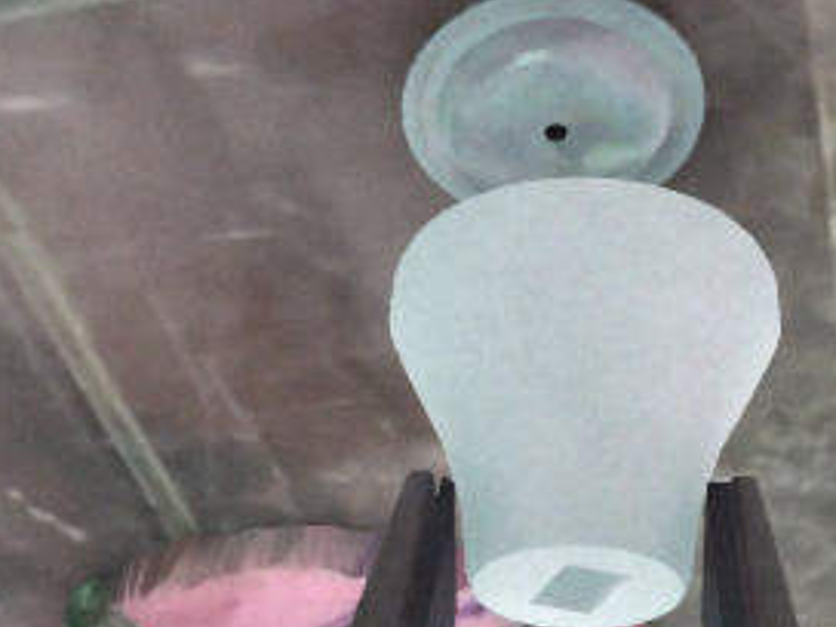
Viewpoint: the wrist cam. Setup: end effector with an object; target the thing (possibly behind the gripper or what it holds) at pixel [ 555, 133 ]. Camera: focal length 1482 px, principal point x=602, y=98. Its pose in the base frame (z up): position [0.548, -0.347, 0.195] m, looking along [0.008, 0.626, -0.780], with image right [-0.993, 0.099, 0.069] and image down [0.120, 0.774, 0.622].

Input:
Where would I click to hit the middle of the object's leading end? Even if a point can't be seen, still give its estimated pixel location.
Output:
x=585, y=289
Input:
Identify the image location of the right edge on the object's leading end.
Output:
x=775, y=288
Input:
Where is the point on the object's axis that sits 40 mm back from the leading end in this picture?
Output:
x=579, y=539
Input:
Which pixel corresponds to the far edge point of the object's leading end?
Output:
x=595, y=384
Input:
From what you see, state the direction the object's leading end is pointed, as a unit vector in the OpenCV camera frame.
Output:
[0.01, -0.76, 0.65]
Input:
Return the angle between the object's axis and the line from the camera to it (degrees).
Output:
57°
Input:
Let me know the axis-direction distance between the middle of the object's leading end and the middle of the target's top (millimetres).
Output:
28.5 mm
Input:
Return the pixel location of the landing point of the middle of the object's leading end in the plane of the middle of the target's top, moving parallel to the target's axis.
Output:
x=575, y=166
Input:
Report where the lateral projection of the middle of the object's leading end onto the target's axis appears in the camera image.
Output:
x=564, y=255
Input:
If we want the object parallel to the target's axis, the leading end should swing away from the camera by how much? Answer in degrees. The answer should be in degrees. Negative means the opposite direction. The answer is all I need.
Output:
11
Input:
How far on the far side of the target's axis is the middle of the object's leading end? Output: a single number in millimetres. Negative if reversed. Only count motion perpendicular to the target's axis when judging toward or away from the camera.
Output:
7.6
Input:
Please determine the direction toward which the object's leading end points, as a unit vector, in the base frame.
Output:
[-0.10, -0.18, -0.98]
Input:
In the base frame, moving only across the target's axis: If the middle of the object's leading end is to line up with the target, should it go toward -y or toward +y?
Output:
-y
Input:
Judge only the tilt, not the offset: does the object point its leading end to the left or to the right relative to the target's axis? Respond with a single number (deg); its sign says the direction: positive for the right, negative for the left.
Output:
5
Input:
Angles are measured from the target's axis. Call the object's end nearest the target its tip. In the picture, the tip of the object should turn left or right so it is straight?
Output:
left
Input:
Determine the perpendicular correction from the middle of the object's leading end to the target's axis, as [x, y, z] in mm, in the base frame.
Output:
[2.4, -7.8, 0.0]
